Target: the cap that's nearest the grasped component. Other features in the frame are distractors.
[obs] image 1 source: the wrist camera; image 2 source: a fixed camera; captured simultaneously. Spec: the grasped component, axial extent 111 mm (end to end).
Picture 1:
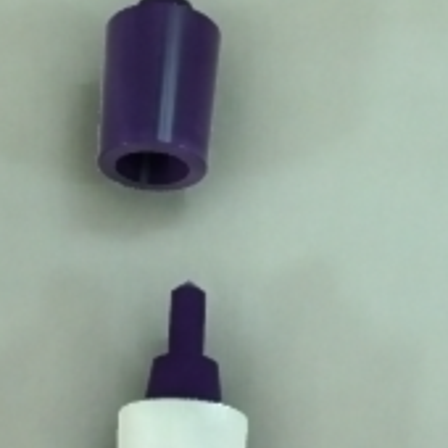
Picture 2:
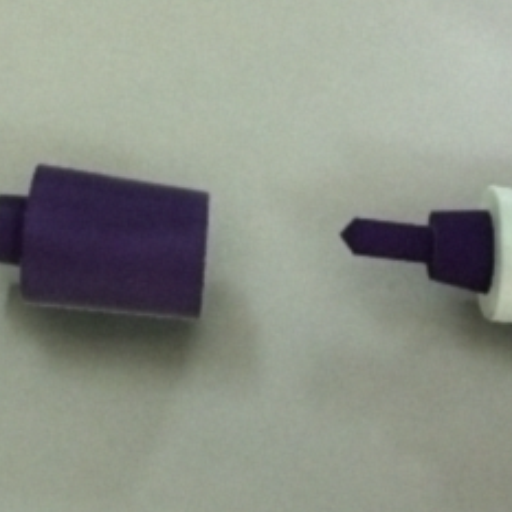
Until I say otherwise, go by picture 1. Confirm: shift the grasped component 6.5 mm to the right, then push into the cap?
No. That move goes the wrong way. Shift the grasped component 6.5 mm to the left. Then push it straight in.
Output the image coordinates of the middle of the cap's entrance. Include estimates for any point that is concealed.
(152, 168)
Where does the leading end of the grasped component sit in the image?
(189, 279)
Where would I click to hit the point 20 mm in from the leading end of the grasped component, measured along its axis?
(182, 422)
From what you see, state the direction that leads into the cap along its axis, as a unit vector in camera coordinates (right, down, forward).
[0.08, -0.87, 0.49]
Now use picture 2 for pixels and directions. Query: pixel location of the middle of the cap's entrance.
(206, 255)
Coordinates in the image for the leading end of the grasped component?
(338, 234)
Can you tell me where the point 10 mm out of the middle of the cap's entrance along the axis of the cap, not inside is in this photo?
(282, 265)
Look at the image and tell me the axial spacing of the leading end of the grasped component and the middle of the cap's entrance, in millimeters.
17.3 mm
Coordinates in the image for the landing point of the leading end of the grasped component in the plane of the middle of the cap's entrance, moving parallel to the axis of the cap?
(208, 217)
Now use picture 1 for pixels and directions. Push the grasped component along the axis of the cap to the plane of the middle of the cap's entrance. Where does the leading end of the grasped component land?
(195, 169)
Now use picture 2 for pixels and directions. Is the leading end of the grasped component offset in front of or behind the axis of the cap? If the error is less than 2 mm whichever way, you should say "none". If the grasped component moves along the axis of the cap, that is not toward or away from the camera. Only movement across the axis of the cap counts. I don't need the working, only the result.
Behind
